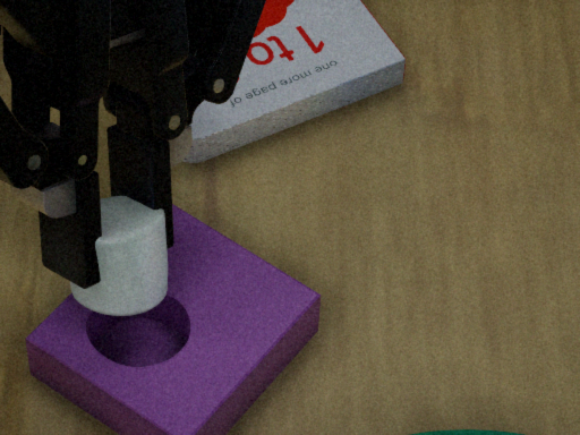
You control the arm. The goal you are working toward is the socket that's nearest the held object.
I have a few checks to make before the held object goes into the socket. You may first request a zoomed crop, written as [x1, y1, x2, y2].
[0, 165, 270, 435]
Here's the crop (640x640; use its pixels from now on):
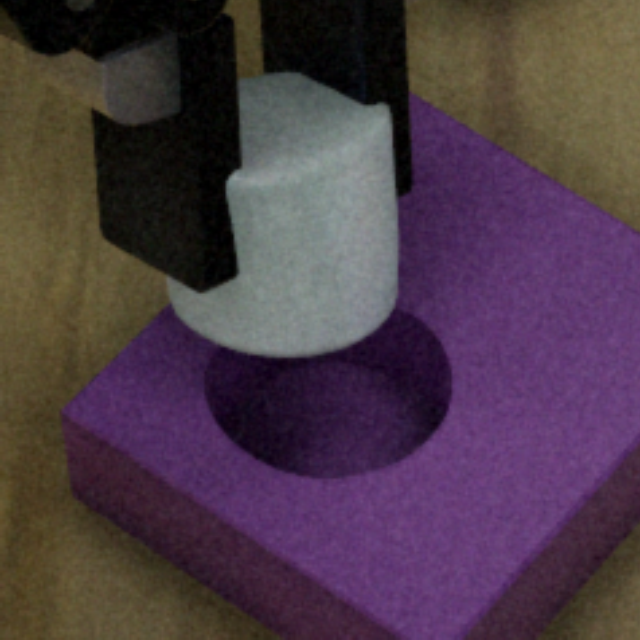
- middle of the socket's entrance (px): x=328, y=384
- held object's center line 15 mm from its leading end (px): x=280, y=212
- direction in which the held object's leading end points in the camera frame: [0.00, 0.87, 0.50]
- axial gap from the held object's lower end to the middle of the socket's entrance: 6.4 mm
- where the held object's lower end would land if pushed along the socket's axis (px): x=287, y=339
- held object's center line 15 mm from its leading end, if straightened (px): x=281, y=243

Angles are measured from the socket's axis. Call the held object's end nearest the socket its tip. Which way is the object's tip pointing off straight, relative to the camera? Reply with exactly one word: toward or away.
toward

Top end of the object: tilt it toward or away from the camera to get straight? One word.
toward

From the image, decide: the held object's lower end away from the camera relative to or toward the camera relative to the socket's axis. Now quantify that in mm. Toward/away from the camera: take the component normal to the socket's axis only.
7.6 mm away

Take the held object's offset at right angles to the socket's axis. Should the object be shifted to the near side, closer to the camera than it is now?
Yes
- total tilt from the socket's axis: 22 degrees
